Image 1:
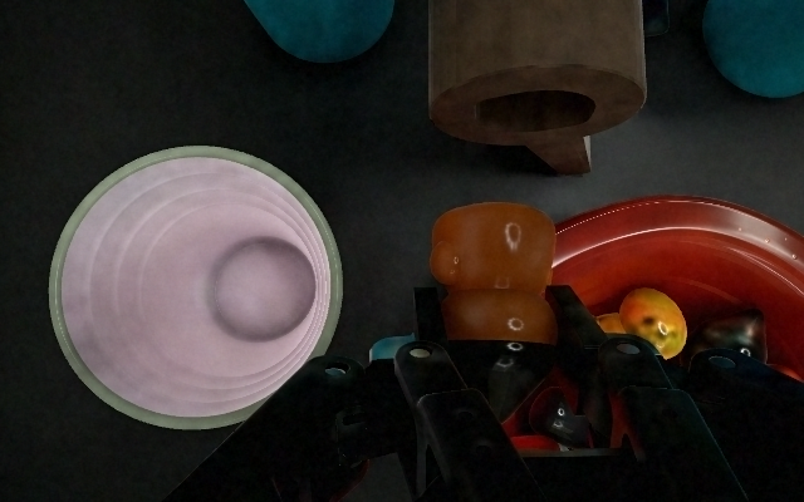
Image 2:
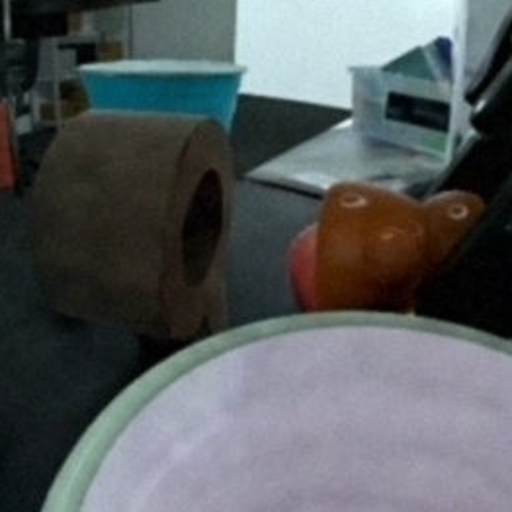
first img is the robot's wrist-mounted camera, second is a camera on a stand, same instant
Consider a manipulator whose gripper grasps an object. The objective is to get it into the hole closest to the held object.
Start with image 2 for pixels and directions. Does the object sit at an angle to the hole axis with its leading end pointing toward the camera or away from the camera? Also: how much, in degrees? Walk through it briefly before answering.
If it were straight, the object would be seen about 88° from end-on
It's seen about 84° from end-on
Its back end leans 88 - 84 = 4° toward the camera, so its leading end points away from the camera
So: away, 4°
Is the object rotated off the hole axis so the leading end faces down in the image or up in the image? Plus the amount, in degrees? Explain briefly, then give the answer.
Leading end at (317, 251)
30 mm back along its center line: (436, 259)
If it were straight, that would be at (433, 272)
The difference has a component of 13.2 px up in the image
At about 4.05 px/mm, that's 13.2 / 4.05 = 3.3 mm
Its back end leans asin(3.3 / 30) = 6° that way, so its leading end points down in the image
So: down, 6°
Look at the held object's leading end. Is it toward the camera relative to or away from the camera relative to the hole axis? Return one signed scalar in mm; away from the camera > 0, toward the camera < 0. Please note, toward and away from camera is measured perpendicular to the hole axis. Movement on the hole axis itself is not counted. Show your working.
Image 2: leading end at (317, 251), hole at (204, 230)
Image 1: leading end at (490, 213), hole at (533, 113)
Let g be the gap along the axis, d the offset away from image 2's camera, and s the offset downward in image 2
s ≈ 0.8 mm
In image 2 it looks 28.7 mm out along the axis: 0.96 g + 0.27 d = 28.7
In image 1 it looks -13.4 mm across the axis (right is positive): 0.78 d - 0.63 s = -13.4
Solving: g = 34.5 mm, d = -16.5 mm
So: -16.5
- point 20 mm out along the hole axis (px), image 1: (534, 173)
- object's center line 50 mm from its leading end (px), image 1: (494, 381)
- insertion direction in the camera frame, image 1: [0.01, -0.99, 0.13]
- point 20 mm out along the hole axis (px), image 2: (270, 240)
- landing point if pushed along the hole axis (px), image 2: (187, 230)
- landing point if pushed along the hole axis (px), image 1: (488, 105)
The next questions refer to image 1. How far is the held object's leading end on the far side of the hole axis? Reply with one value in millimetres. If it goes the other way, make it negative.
-9.4
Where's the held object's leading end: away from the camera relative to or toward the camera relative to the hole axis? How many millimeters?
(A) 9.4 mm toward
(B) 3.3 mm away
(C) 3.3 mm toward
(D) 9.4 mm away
A
